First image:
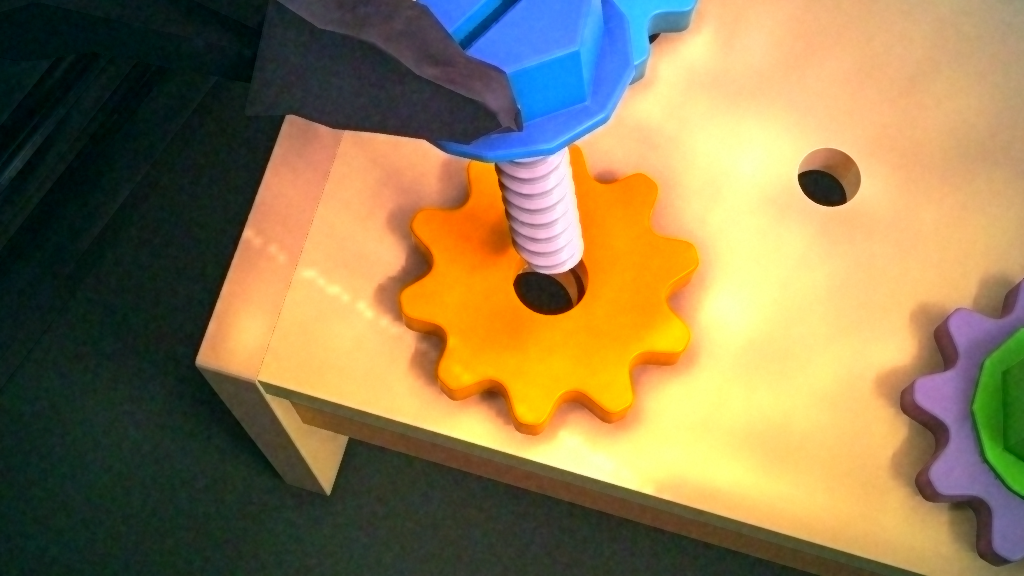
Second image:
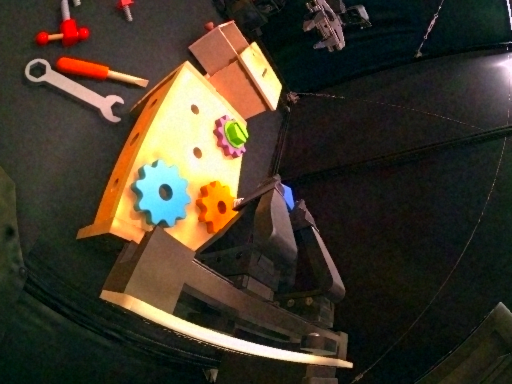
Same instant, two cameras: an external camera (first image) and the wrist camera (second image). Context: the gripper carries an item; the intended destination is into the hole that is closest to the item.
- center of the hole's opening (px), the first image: (550, 278)
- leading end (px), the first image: (552, 249)
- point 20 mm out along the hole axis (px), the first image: (554, 242)
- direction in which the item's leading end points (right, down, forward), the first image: [0.13, 0.53, 0.84]
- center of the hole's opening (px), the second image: (222, 207)
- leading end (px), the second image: (235, 204)
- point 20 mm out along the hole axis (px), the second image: (238, 203)
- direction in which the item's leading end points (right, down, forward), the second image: [-0.66, 0.10, 0.74]
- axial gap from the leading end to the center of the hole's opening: 16.1 mm
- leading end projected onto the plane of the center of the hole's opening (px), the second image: (222, 207)
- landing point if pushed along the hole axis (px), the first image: (548, 278)

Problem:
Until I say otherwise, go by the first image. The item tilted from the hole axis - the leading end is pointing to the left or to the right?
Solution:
right

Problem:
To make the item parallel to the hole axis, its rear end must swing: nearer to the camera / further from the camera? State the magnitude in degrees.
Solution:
nearer, 15 degrees

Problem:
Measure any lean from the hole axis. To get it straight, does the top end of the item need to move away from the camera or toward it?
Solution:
Toward

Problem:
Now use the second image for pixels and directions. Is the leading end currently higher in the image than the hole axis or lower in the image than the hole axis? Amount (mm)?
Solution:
lower, 0.2 mm

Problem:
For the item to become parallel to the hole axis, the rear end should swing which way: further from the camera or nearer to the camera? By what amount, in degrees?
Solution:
further, 17 degrees

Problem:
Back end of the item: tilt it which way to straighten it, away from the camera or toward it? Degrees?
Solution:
Away from the camera, 17°
